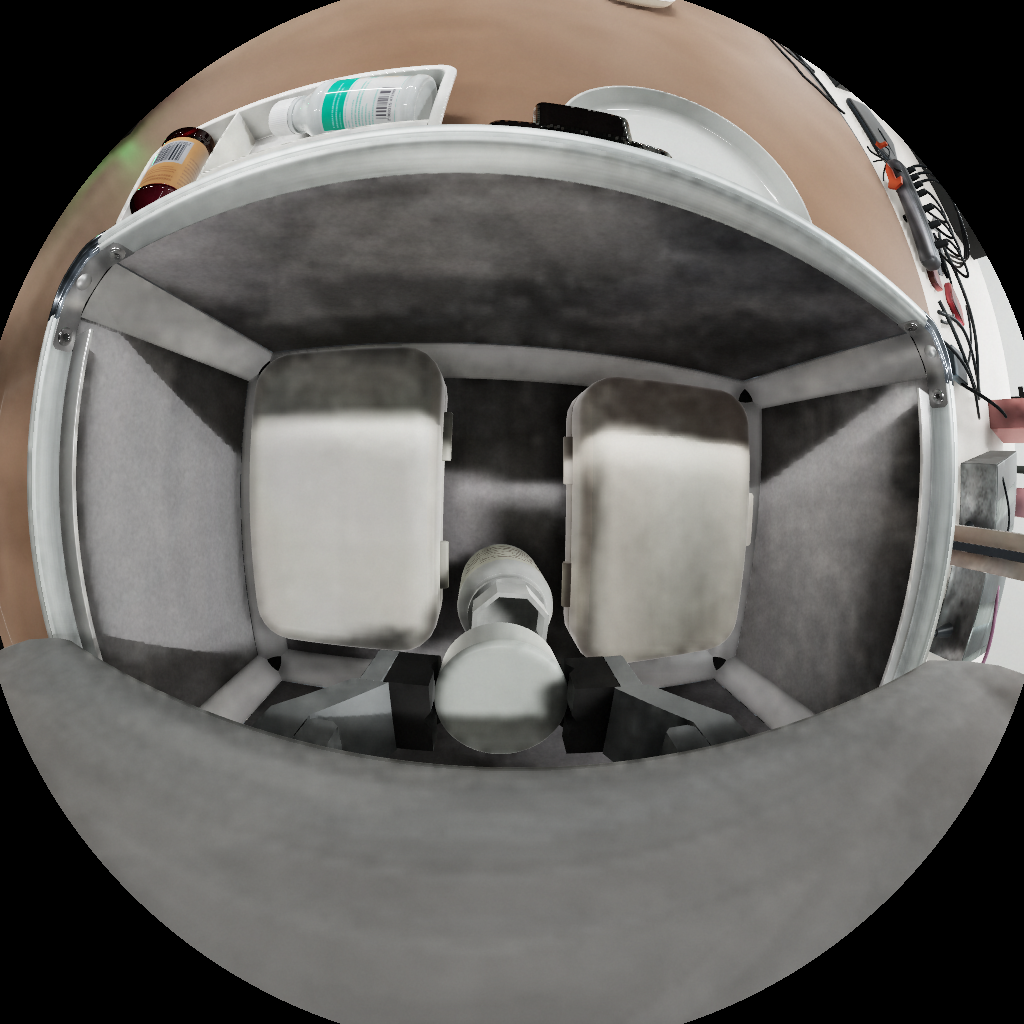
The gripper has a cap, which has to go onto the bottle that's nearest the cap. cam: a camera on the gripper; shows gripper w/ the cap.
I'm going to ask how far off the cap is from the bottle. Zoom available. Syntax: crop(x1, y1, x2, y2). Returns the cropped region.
crop(370, 530, 620, 780)
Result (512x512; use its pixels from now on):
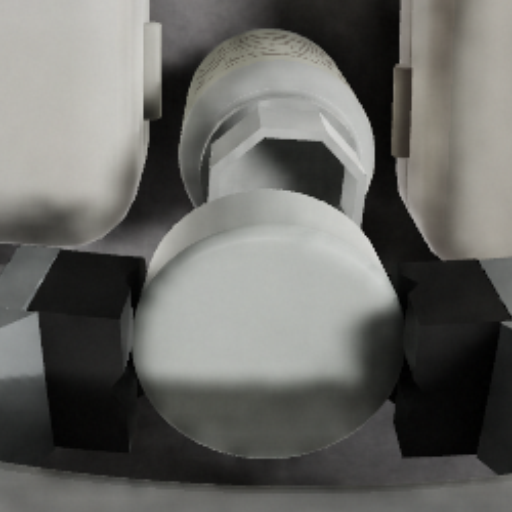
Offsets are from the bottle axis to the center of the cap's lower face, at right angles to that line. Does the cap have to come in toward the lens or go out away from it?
in
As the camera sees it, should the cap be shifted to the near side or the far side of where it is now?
the near side
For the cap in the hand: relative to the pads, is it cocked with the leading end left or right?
Left
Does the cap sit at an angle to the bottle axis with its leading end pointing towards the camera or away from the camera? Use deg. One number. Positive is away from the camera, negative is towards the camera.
6
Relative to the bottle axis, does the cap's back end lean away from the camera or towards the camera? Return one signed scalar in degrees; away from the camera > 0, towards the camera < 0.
-6
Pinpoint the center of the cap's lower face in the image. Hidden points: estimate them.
[265, 300]
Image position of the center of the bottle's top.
[286, 203]
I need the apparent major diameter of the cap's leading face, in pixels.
240 px
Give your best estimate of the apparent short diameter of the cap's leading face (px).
210 px
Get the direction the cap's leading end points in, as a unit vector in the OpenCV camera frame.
[-0.07, 0.00, 1.00]
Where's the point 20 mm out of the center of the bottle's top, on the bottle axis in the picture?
[300, 267]
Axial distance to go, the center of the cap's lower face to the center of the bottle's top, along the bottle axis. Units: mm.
20 mm
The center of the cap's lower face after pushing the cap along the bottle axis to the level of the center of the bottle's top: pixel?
[258, 233]
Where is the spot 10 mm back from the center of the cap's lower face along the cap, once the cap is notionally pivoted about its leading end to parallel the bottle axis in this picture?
[270, 345]
